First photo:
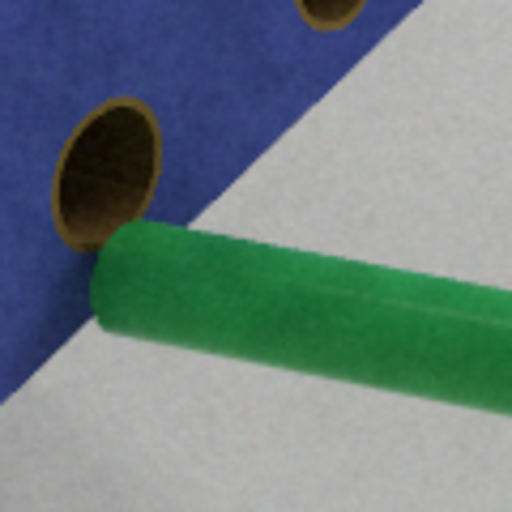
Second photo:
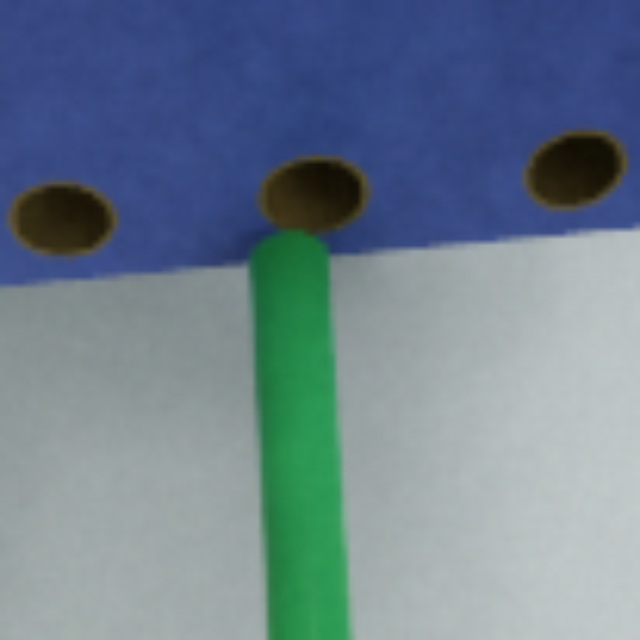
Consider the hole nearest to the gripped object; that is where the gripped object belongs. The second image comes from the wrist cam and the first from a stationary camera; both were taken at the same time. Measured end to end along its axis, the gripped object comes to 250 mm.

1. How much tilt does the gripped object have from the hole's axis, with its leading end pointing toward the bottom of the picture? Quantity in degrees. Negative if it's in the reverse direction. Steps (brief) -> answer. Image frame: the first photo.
Leading end at [130, 278]
20 mm back along its center line: [371, 328]
If it were straight, that would be at [369, 343]
The difference has a component of 14.8 px toward the top of the picture
At about 15.21 px/mm, that's 14.8 / 15.21 = 1.0 mm
Its back end leans asin(1.0 / 20) = 3° that way, so its leading end points toward the bottom of the picture
Final answer: +3

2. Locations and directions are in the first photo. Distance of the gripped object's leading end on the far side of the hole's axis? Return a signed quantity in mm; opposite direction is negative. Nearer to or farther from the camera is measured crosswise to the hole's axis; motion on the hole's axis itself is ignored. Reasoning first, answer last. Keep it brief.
The first photo: leading end at [130, 278], hole at [107, 175]
The second photo: leading end at [288, 260], hole at [313, 195]
Let g be the gap along the axis, d the offset away from the first photo's camera, and s the offset downward in the first photo
s ≈ 6.3 mm
In the first photo it looks 3.3 mm out along the axis: 0.8 g + 0.6 d - 0.01 s = 3.3
In the second photo it looks -2.8 mm across the axis (right is positive): 0.73 d - 0.68 s = -2.8
Solving: g = 2.7 mm, d = 2.0 mm
Final answer: +2.0
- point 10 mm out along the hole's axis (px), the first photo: [224, 205]
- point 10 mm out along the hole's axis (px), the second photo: [314, 272]
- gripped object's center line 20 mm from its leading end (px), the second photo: [294, 408]
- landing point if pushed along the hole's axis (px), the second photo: [288, 242]
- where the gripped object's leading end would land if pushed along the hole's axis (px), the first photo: [101, 270]

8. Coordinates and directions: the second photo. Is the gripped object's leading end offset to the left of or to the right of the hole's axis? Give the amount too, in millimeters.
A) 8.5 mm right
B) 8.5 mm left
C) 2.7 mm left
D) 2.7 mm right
C

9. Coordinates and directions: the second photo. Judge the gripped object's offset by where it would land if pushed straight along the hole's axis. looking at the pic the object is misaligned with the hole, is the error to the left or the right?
to the left

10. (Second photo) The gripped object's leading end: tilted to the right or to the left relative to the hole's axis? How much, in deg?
1 degree left
